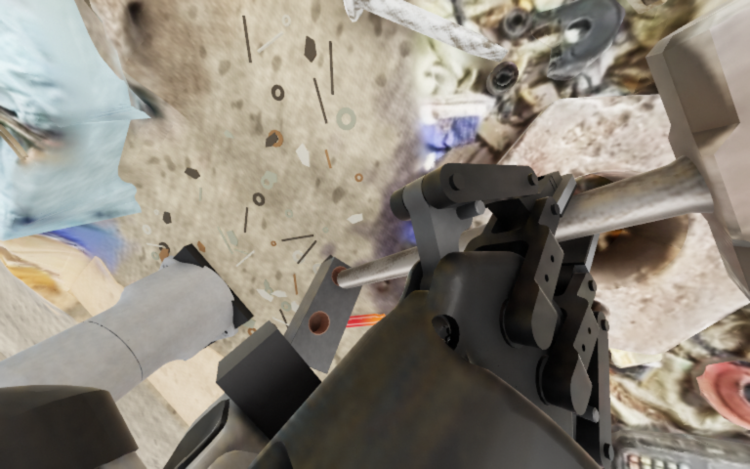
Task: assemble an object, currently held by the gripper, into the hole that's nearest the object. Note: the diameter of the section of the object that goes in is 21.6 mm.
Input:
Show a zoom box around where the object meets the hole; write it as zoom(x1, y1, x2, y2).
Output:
zoom(320, 220, 420, 320)
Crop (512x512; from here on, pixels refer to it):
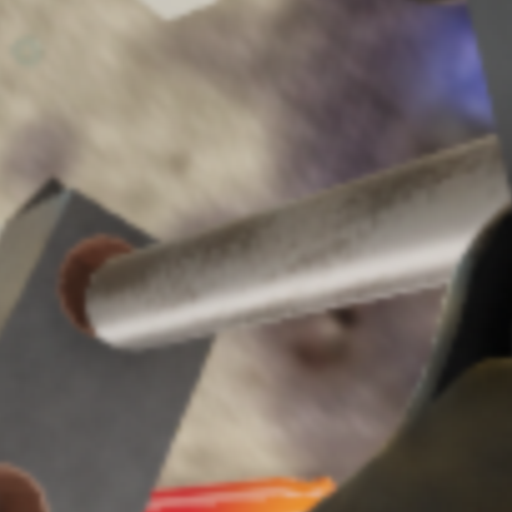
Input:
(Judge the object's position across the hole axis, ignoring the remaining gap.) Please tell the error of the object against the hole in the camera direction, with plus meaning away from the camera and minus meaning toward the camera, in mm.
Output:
-4.4 mm
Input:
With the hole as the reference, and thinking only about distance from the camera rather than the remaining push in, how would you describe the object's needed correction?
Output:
Further from the camera
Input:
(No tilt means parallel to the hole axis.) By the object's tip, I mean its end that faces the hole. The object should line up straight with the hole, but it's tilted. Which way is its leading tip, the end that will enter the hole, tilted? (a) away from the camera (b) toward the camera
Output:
b
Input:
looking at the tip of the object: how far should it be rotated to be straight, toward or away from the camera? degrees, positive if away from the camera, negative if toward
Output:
+8°
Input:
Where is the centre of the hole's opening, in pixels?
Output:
(105, 286)
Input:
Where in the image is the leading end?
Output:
(122, 303)
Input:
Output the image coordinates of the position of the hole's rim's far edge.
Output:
(146, 274)
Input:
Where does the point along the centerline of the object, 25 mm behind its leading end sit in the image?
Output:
(188, 286)
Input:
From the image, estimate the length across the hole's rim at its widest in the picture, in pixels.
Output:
96
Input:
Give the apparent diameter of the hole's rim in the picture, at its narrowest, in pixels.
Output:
86
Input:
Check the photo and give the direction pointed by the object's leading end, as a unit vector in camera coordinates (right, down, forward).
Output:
[-0.65, 0.29, 0.70]
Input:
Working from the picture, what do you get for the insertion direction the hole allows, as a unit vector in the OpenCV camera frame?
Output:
[-0.54, 0.28, 0.79]
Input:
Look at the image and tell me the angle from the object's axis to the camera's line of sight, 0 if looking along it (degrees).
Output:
35
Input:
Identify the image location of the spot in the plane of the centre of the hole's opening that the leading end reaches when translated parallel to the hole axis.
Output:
(95, 311)
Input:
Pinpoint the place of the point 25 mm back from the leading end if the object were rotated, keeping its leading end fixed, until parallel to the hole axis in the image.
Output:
(174, 289)
